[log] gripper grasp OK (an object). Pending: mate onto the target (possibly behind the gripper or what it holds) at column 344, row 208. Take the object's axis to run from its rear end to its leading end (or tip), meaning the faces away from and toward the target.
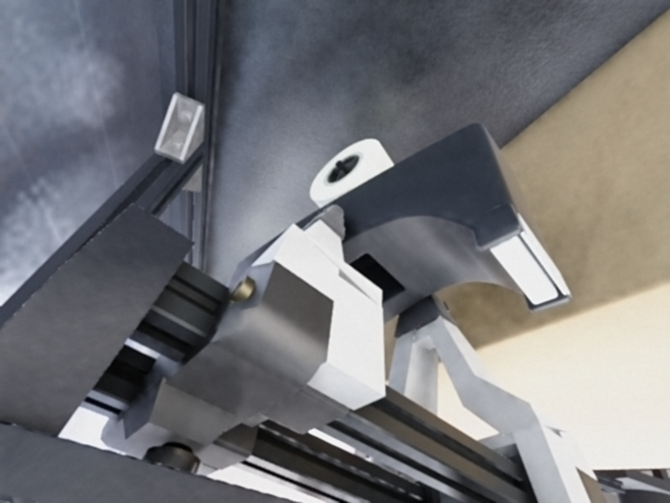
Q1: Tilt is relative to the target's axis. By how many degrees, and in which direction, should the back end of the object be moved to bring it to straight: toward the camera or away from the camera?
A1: 7°, away from the camera
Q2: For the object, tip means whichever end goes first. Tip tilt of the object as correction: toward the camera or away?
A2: As correction, the tip should be tilted 7° toward the camera.
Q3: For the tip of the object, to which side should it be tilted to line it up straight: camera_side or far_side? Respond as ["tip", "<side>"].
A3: ["tip", "camera_side"]
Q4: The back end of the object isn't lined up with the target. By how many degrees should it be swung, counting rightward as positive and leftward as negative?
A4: -3°
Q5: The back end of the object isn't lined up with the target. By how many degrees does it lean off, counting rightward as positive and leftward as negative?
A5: +3°
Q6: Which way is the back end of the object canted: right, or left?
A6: It's canted right.
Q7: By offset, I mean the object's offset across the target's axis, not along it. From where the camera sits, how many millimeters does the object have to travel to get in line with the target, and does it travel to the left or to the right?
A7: 9 mm, to the left
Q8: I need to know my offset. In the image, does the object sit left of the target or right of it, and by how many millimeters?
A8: Right of it, 9 mm
